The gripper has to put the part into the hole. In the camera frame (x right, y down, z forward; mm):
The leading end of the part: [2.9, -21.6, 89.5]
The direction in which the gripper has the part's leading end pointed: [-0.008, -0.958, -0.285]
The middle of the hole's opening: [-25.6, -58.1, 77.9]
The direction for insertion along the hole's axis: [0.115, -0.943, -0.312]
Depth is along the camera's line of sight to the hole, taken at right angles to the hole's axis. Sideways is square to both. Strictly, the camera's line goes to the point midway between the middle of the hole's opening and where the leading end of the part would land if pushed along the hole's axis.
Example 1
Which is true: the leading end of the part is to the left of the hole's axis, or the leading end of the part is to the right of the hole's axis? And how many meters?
0.032 m right
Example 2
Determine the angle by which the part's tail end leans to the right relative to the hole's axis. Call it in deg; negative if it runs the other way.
7
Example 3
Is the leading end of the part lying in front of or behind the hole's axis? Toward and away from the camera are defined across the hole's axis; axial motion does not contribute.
in front
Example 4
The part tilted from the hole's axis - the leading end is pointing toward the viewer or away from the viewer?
away
